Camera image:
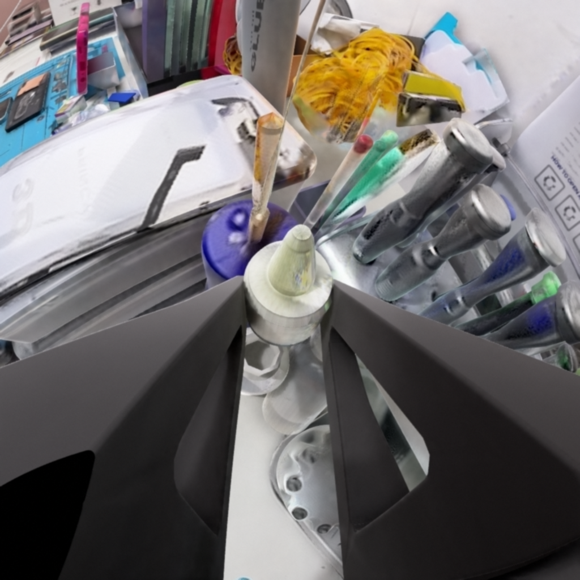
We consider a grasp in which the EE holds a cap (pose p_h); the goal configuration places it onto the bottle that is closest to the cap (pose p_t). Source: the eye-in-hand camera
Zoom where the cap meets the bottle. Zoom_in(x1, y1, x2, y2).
zoom_in(170, 170, 440, 440)
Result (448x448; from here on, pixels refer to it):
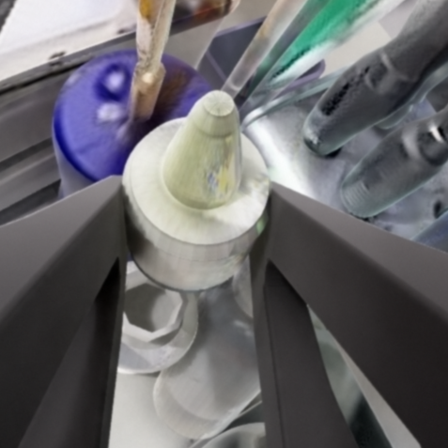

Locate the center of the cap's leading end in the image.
[186, 233]

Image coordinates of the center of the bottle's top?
[151, 301]

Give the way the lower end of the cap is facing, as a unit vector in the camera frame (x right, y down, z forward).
[-0.09, 0.44, 0.89]

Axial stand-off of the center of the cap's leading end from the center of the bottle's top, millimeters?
Hard to tell when looking along the axis: roughly 26 to 39 mm. A look from the side would help.

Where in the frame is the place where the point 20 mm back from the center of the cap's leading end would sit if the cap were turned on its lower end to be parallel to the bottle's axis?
[208, 196]

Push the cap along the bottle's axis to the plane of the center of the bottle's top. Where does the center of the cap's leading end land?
[165, 269]

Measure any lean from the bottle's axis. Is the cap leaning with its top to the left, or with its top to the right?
Top to the left

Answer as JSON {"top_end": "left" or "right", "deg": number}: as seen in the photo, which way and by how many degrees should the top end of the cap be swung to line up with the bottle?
{"top_end": "right", "deg": 5}

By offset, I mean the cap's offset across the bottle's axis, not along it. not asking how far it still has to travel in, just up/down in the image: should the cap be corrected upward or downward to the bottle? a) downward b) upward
a

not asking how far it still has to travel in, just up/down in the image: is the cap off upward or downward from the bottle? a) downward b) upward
b

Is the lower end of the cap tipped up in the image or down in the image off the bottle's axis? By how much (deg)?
7° down

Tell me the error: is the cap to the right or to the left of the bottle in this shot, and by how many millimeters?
To the right, 3.4 millimeters

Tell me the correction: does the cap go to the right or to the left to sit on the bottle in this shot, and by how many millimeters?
To the left, 3.4 millimeters
